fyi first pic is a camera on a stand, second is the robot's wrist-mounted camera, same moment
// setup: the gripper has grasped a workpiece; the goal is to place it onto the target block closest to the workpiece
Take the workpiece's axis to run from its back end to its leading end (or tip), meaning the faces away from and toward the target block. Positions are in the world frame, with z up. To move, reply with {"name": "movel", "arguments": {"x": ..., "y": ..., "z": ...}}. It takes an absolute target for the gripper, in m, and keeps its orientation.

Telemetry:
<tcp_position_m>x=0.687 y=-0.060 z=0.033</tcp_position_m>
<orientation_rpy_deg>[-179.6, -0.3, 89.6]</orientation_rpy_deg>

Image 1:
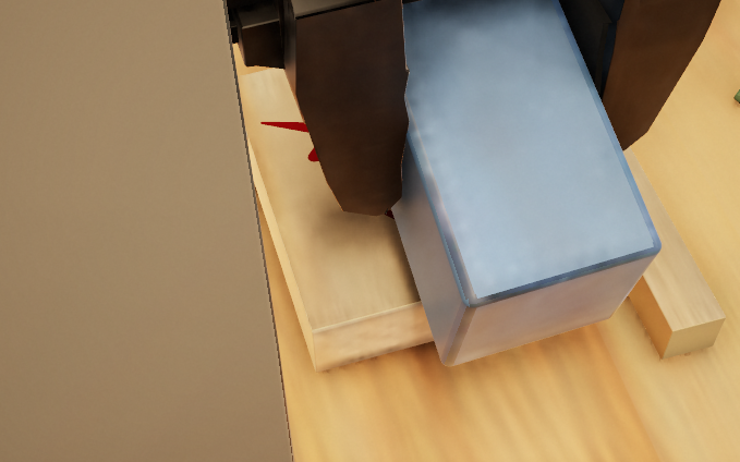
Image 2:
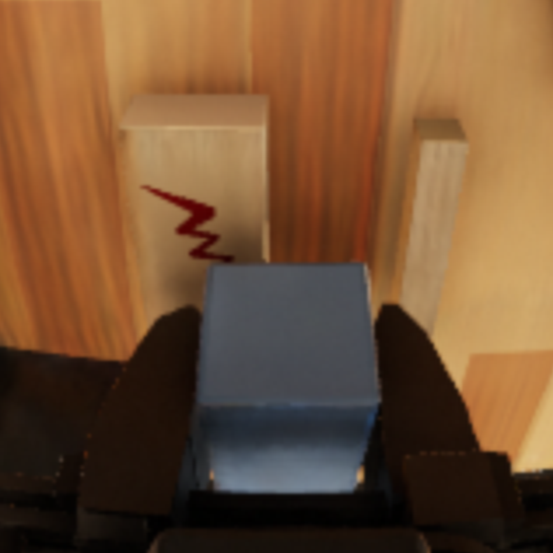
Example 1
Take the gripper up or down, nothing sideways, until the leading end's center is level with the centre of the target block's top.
{"name": "movel", "arguments": {"x": 0.687, "y": -0.060, "z": 0.022}}

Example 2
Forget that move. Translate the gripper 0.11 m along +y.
{"name": "movel", "arguments": {"x": 0.687, "y": 0.050, "z": 0.033}}
